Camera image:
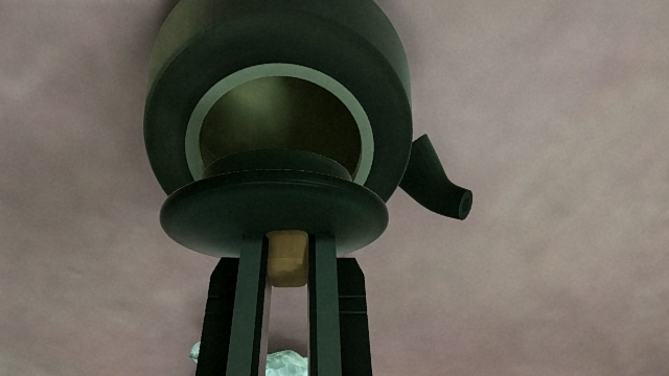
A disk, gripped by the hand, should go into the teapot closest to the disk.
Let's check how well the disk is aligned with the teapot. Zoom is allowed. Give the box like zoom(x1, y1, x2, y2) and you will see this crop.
zoom(50, 0, 370, 320)
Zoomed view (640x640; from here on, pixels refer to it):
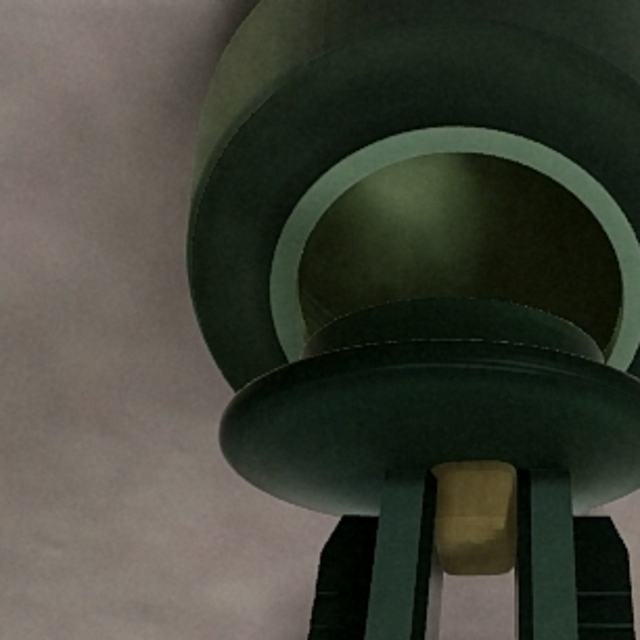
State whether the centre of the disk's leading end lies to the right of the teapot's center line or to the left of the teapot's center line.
Left
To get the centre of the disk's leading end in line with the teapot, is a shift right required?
Yes
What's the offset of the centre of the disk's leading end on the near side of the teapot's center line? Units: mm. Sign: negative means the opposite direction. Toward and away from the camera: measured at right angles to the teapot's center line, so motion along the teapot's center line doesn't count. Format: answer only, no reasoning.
0.6
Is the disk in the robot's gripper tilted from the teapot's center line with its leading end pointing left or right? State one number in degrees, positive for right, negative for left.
-1
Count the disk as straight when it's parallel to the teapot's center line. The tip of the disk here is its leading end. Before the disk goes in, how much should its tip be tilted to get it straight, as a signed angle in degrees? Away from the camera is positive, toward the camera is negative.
+32°
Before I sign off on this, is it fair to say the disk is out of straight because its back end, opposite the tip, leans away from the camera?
Yes
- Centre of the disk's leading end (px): (454, 371)
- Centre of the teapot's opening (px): (461, 309)
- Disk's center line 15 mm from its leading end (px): (453, 472)
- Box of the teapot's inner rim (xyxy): [294, 154, 623, 440]
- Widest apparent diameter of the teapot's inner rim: 329 px
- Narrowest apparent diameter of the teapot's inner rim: 286 px
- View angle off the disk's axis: 64 degrees
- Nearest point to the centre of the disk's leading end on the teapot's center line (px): (460, 374)
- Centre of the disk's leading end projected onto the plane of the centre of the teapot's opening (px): (456, 305)
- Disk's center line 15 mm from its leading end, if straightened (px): (452, 434)
